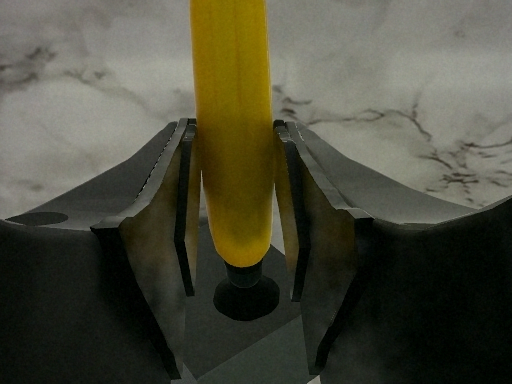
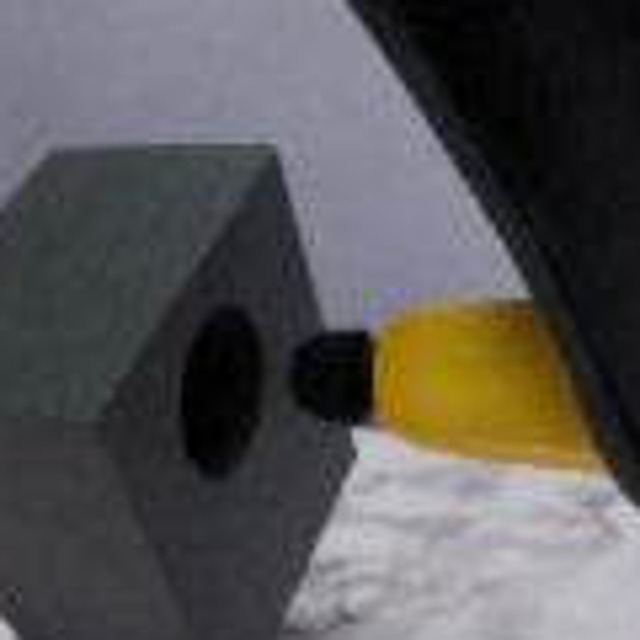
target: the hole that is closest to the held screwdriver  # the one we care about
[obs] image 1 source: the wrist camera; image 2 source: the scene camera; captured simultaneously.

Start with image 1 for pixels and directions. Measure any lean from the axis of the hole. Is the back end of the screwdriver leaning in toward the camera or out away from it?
toward

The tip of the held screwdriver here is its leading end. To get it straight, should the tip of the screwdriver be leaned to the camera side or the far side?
Lean it 5° to the camera side.

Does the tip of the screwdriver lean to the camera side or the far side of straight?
It leans to the far side, by 5°.

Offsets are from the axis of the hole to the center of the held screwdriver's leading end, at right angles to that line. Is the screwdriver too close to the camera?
Yes.

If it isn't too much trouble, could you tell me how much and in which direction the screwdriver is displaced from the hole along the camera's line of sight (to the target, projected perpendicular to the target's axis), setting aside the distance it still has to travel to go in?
3 mm toward the camera

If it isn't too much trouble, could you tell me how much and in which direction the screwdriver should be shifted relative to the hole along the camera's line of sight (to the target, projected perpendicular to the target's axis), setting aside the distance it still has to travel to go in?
3 mm away from the camera
